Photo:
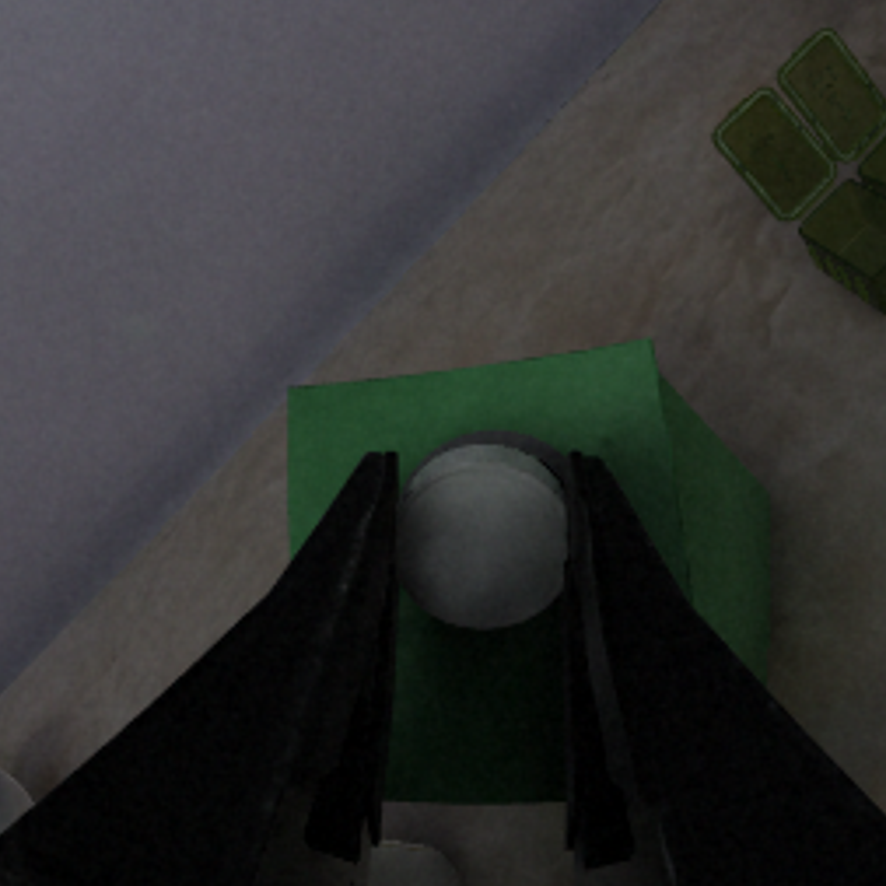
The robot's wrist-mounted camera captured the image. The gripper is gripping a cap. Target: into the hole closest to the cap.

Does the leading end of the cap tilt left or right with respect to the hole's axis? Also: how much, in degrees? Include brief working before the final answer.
Leading end at x=484, y=524
10 mm back along its center line: x=483, y=544
If it were straight, that would be at x=471, y=523
The difference has a component of 11.2 px right
At about 6.4 px/mm, that's 11.2 / 6.4 = 1.7 mm
Its tail end leans asin(1.7 / 10) = 10° that way, so its leading end points left
Answer: 10 degrees left
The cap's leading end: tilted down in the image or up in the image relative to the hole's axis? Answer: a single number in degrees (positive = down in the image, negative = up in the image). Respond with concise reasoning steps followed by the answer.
Leading end at x=484, y=524
10 mm back along its center line: x=483, y=544
If it were straight, that would be at x=471, y=523
The difference has a component of 21.2 px down in the image
At about 6.25 px/mm, that's 21.2 / 6.25 = 3.4 mm
Its tail end leans asin(3.4 / 10) = 20° that way, so its leading end points up in the image
Answer: -20
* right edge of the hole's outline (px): x=577, y=524
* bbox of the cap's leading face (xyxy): [399, 444, 569, 598]
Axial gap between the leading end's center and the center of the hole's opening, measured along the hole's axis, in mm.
Unclear from nearly end-on: about 3 to 16 mm. A side view would help.
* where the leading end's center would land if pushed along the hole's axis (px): x=492, y=525
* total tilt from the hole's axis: 22 degrees
